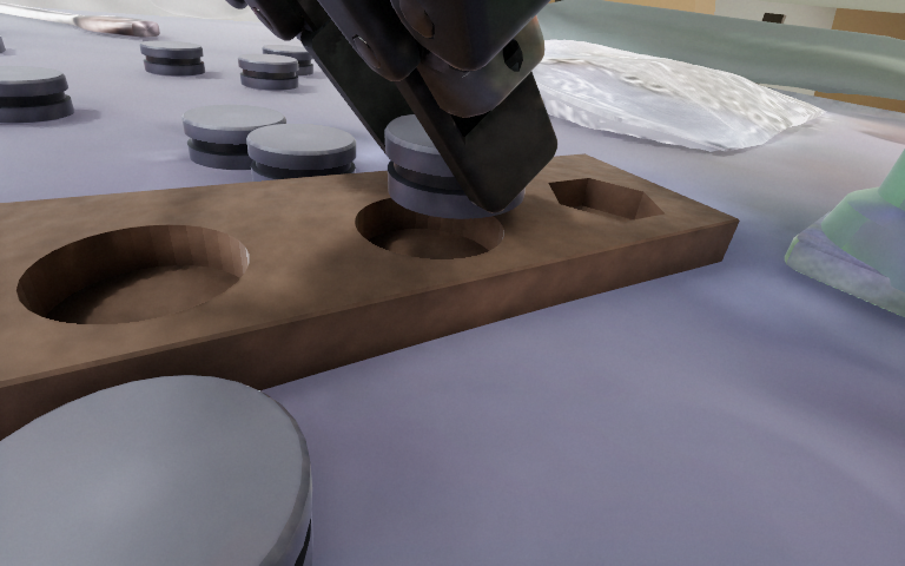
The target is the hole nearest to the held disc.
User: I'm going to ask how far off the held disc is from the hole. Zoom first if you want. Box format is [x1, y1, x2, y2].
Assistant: [270, 0, 600, 330]
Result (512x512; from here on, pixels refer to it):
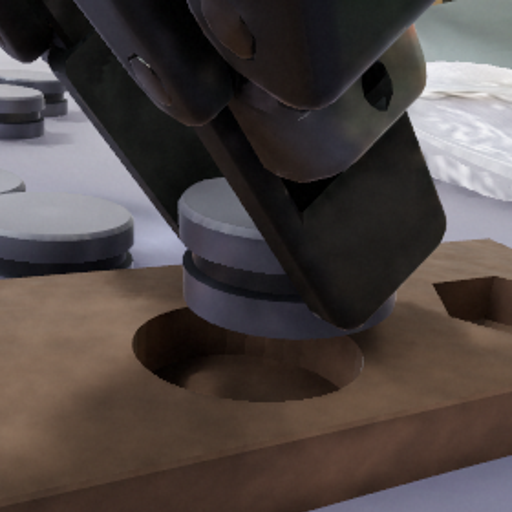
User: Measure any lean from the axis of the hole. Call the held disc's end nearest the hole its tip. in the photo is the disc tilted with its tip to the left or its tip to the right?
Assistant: right
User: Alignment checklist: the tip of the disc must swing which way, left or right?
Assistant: left
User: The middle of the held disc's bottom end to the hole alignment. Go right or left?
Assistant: left
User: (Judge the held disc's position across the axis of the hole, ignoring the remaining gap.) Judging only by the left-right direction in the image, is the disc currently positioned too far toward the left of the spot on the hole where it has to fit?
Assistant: No
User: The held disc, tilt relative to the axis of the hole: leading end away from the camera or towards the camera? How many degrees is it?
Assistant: away, 2°
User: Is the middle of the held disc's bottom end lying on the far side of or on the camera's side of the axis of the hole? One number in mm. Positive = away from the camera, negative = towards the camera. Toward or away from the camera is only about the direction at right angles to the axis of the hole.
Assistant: 10.1
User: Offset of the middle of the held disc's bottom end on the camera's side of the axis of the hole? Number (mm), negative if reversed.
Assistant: -10.1
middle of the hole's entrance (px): (249, 346)
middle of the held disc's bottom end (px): (289, 299)
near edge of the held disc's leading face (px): (287, 345)
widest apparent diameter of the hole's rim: 233 px
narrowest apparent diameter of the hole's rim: 96 px
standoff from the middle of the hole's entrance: 4.4 mm
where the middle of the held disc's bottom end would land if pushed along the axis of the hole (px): (286, 324)
